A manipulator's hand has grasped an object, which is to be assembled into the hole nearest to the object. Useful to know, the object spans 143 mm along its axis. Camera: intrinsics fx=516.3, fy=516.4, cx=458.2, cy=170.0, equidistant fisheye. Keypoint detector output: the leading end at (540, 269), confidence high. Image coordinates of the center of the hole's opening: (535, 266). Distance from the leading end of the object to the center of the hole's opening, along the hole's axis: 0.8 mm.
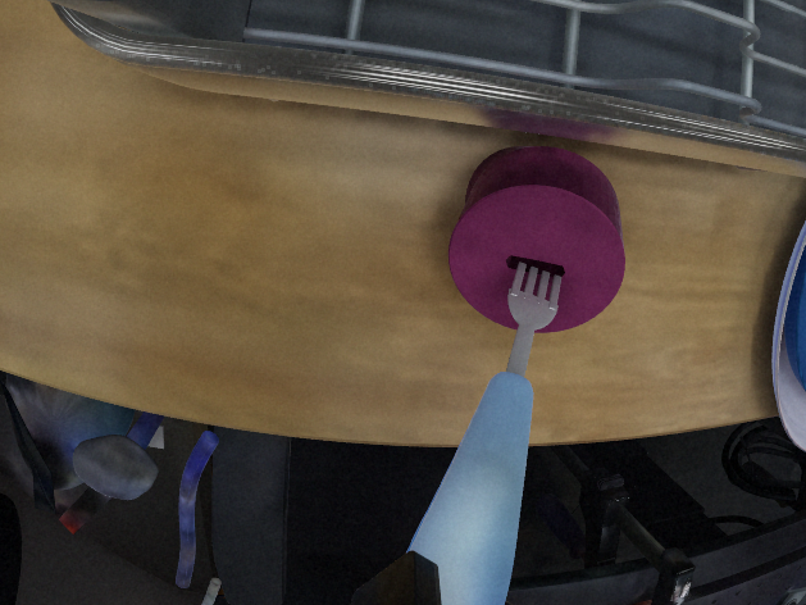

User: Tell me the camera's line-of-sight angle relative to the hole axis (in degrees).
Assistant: 35 deg
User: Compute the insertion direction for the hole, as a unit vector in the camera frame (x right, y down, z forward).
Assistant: [0.22, -0.40, 0.89]
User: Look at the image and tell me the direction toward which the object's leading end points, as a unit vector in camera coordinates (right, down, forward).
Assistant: [0.26, -0.44, 0.86]
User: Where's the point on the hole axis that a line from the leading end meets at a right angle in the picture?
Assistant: (535, 268)
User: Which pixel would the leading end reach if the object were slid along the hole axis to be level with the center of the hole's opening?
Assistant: (540, 268)
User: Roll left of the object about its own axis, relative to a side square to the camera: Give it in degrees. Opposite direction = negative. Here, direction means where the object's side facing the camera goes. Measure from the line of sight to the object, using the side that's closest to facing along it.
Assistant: -10
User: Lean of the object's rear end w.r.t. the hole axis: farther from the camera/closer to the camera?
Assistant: farther
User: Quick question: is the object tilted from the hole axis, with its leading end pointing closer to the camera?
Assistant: yes
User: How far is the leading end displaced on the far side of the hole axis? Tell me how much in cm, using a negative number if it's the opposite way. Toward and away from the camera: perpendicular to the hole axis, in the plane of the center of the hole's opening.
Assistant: 0.1
